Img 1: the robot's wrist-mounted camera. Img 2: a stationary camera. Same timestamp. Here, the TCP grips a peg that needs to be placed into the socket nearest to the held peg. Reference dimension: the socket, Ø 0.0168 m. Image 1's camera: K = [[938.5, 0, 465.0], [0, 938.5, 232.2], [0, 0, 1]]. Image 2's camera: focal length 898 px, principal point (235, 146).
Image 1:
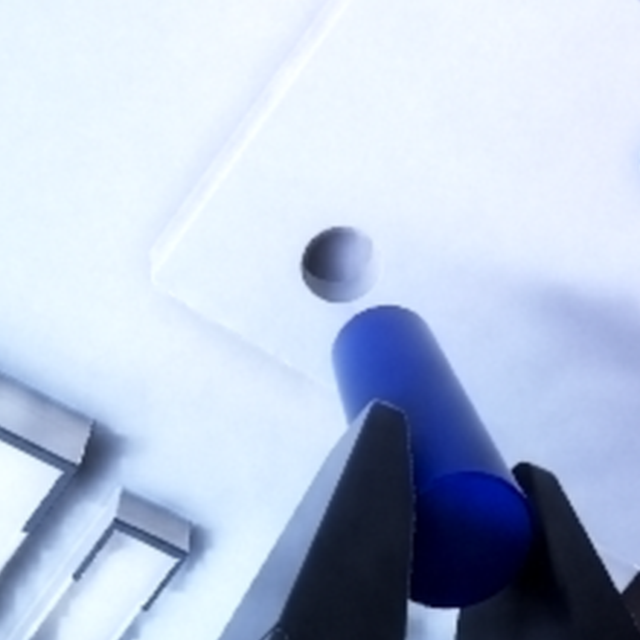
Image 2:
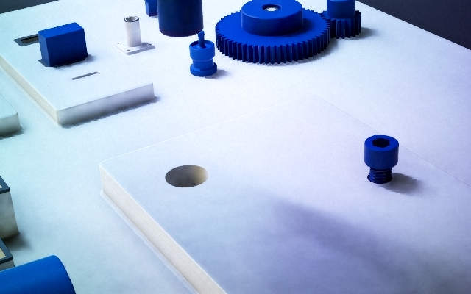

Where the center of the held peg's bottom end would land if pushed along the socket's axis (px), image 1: (343, 242)
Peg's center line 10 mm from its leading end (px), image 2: (179, 3)
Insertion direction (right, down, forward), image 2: [0.05, 0.87, 0.48]
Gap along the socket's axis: 58.1 mm
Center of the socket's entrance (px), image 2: (187, 175)
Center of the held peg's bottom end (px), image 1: (383, 353)
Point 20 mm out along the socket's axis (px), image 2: (183, 129)
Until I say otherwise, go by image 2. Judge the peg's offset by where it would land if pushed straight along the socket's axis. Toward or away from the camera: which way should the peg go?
Toward the camera
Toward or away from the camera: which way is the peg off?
Away from the camera
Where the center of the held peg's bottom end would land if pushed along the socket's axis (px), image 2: (193, 169)
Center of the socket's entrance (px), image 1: (342, 265)
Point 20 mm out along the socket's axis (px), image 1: (353, 298)
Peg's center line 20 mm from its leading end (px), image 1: (408, 414)
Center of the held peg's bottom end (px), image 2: (181, 29)
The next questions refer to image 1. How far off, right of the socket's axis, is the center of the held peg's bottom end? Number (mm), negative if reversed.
1.8
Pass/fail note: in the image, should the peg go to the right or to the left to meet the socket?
To the left
